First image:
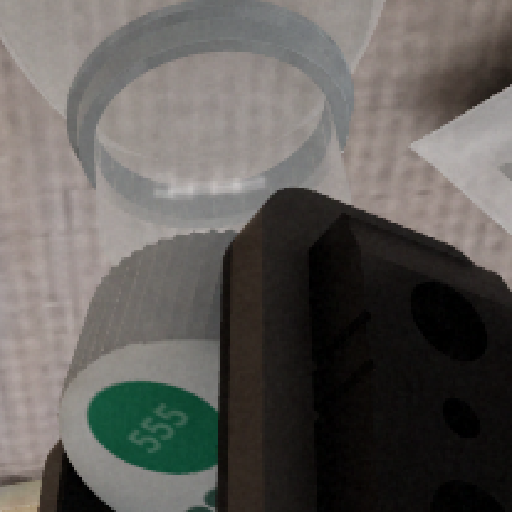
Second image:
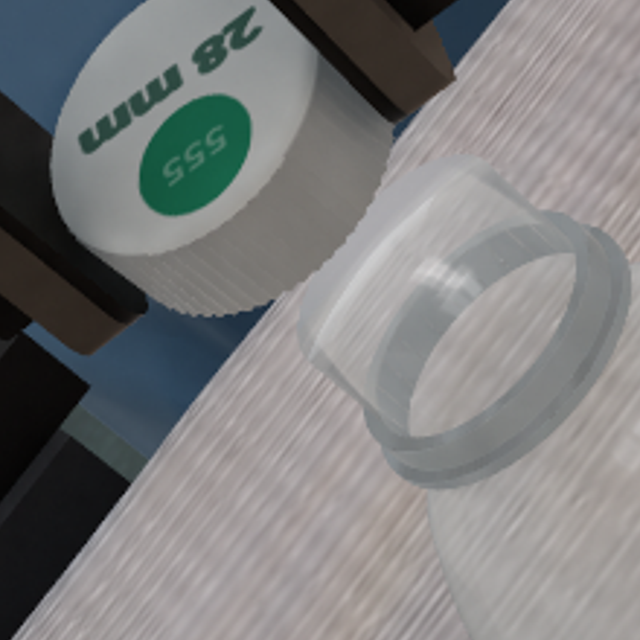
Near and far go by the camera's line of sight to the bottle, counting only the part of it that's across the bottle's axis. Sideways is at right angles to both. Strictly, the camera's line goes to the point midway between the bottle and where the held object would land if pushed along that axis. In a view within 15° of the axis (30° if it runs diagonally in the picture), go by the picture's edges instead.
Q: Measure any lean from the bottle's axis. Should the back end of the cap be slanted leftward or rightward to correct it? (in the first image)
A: It should be slanted rightward.
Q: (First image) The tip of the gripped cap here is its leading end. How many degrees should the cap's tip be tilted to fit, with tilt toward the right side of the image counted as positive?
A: -16°
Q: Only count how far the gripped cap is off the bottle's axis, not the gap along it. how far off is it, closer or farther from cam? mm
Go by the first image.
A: closer, 2.4 mm
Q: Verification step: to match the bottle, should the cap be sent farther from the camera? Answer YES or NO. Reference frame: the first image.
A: YES
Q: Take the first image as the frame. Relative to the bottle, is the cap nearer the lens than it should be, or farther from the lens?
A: Nearer
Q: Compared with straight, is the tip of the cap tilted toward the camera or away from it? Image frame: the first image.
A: The tip is tilted 7° away from the camera.
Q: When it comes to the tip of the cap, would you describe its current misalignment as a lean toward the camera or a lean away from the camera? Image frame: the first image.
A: Away
